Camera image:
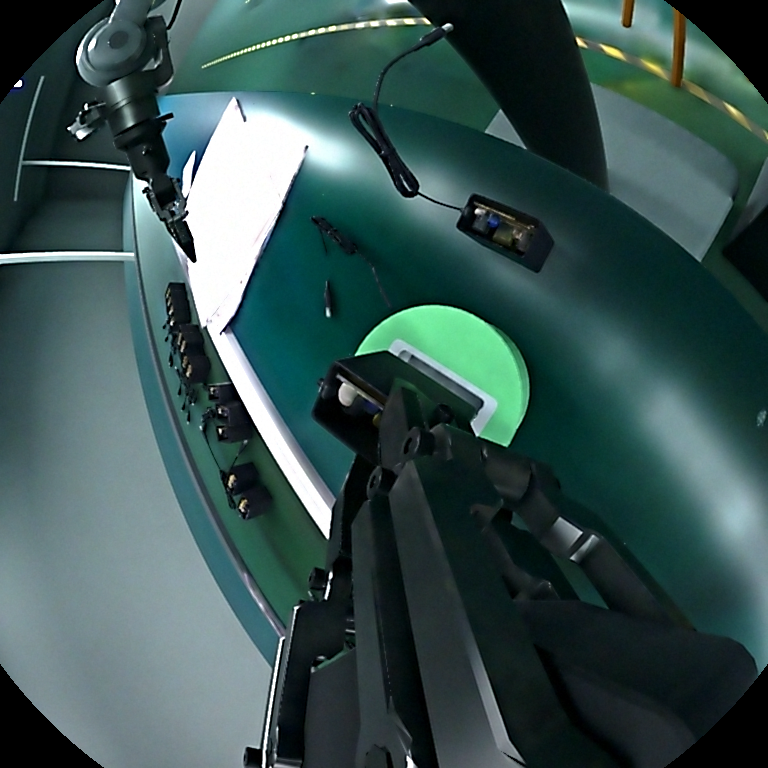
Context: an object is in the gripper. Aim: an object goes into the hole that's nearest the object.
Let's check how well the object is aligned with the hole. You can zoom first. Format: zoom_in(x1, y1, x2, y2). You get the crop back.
zoom_in(340, 280, 560, 500)
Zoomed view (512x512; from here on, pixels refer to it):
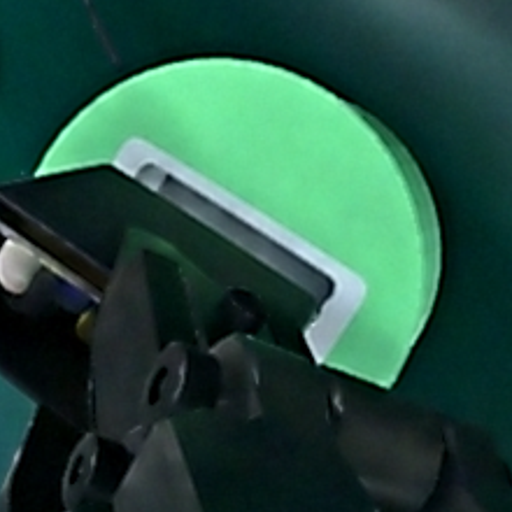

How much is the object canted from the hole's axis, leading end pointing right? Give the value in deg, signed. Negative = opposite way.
+7

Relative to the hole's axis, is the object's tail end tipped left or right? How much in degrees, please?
7° left

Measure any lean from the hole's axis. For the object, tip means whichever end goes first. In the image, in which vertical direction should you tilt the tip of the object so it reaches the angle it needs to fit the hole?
Down

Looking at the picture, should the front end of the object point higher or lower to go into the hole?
lower

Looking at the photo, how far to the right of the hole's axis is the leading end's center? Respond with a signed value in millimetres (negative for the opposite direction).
0
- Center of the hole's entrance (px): [207, 272]
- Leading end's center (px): [179, 283]
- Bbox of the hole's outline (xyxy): [84, 158, 340, 389]
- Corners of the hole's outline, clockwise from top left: [145, 158], [340, 282], [270, 389], [84, 262]
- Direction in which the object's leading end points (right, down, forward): [0.45, -0.18, 0.87]
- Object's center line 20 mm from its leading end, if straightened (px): [149, 294]
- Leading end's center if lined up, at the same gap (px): [179, 282]
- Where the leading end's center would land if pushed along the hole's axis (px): [208, 273]
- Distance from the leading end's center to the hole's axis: 0 mm
